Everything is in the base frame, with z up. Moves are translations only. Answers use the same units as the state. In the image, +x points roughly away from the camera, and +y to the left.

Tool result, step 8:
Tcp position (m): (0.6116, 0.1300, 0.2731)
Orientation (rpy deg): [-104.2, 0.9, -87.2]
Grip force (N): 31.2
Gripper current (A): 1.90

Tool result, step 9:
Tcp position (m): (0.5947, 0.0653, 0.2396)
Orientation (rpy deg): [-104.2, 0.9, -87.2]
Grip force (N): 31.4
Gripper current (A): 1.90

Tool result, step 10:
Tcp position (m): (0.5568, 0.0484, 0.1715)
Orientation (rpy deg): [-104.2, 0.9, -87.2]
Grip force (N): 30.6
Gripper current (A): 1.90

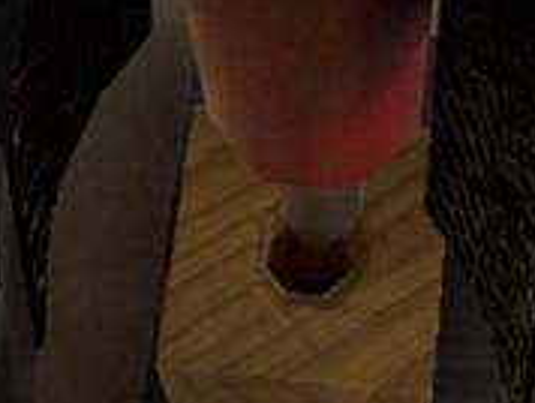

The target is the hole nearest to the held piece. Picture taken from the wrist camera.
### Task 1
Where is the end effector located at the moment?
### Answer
(0.5568, 0.0484, 0.1715)
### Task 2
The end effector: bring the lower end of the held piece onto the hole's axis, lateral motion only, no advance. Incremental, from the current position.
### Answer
(-0.0002, 0.0017, 0.0000)
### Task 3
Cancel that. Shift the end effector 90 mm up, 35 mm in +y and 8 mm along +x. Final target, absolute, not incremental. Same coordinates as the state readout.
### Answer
(0.5648, 0.0834, 0.2615)
